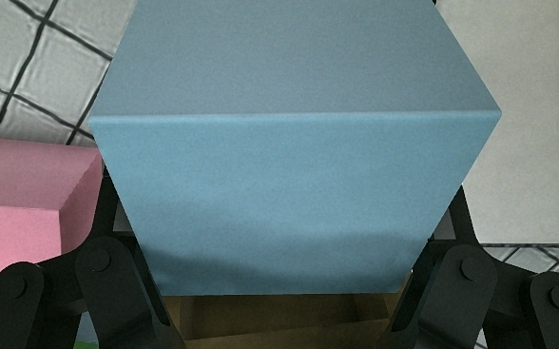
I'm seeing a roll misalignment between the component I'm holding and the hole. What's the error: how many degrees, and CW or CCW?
6° CW
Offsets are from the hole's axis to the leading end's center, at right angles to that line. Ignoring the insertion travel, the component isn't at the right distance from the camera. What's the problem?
It's too close to the camera.
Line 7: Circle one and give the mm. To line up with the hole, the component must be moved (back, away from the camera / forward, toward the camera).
Back, away from the camera, 3 mm
